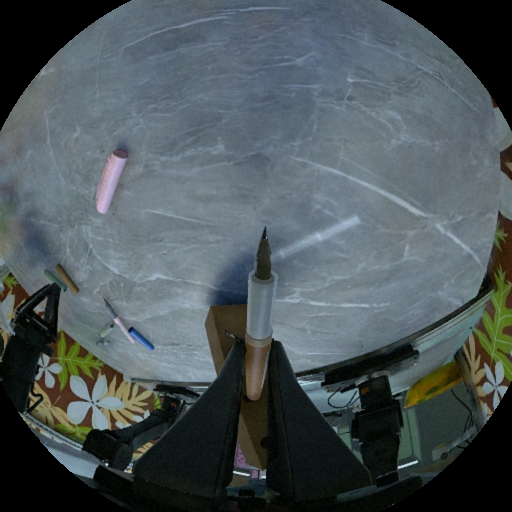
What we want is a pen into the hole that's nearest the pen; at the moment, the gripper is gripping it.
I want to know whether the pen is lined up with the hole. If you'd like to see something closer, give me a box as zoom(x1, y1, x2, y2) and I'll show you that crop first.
zoom(230, 330, 330, 430)
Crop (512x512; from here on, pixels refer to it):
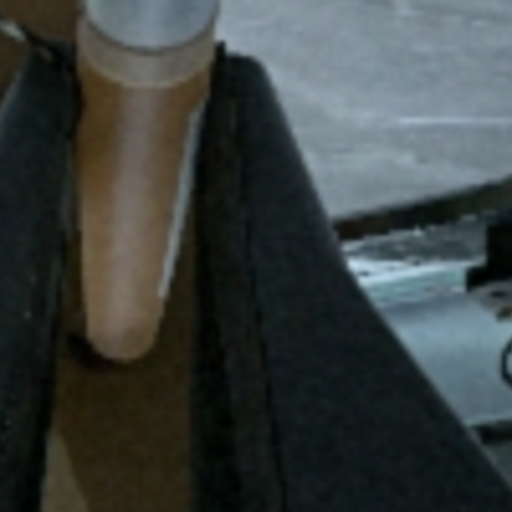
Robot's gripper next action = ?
Swing the pen's rear end 18.3 deg right and 9.1 deg down in the image, pivoting on its leading end. Shift the pen 1 mm up in the image. Then guide it straight in.
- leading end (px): [121, 334]
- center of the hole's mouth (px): [103, 339]
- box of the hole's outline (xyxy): [67, 305, 138, 373]
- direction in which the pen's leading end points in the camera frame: [-0.04, 0.87, 0.48]
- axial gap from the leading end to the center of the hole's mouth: 9 mm
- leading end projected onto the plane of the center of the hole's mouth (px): [101, 344]
